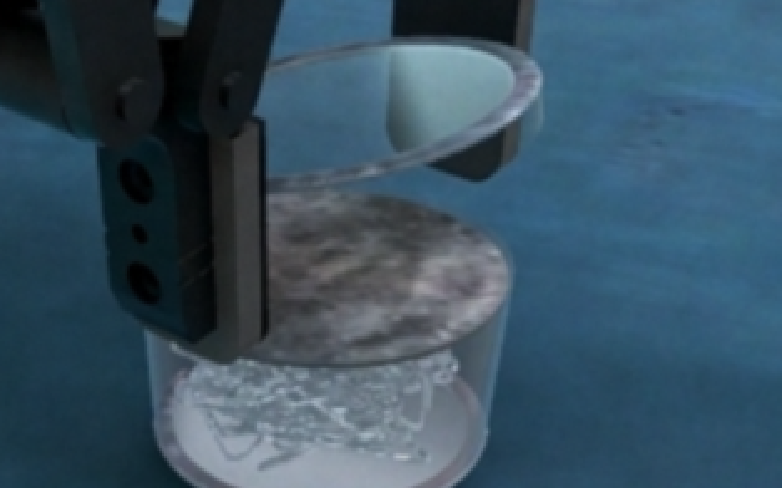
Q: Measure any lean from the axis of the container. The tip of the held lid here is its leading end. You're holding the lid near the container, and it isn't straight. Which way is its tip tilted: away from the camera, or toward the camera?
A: toward
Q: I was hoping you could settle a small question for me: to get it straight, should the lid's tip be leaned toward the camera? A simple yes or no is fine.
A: No
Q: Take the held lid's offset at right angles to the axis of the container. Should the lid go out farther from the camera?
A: No
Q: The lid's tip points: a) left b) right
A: b
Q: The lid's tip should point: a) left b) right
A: a
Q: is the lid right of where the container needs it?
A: yes
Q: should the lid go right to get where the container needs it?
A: no
